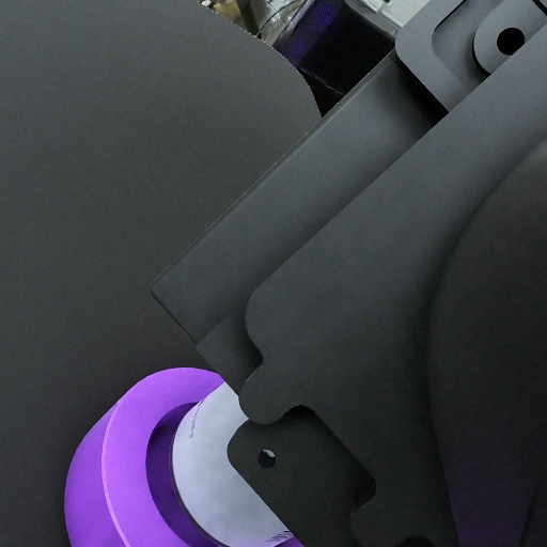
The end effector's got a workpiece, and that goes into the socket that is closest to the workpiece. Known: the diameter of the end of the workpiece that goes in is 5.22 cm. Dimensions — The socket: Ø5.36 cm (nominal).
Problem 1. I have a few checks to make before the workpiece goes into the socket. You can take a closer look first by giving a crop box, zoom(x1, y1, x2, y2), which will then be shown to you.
zoom(90, 267, 370, 547)
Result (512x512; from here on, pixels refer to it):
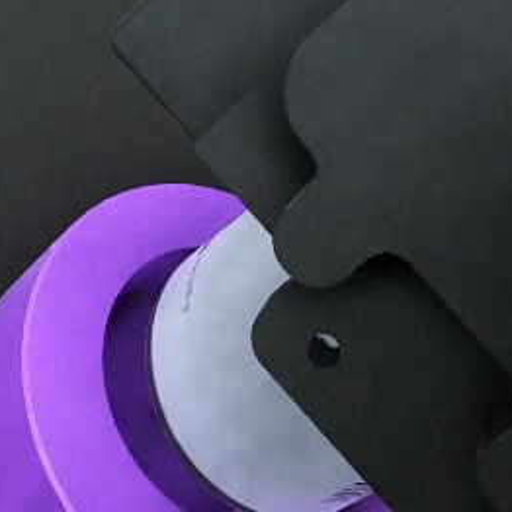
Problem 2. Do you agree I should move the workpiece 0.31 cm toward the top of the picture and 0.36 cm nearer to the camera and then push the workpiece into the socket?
Yes. It's already straight, so go ahead.
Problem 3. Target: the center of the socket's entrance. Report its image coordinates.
[232, 378]
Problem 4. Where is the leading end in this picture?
[263, 378]
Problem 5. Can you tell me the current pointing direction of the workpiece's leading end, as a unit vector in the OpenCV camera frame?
[-0.61, 0.57, 0.55]
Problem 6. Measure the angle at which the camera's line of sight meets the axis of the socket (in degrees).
41°
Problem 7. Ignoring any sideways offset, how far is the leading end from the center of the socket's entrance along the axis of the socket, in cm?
0.30 cm
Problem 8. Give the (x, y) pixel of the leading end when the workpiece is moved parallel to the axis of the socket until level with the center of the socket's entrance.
[254, 384]
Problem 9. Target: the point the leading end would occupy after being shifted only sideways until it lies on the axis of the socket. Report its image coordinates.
[241, 372]
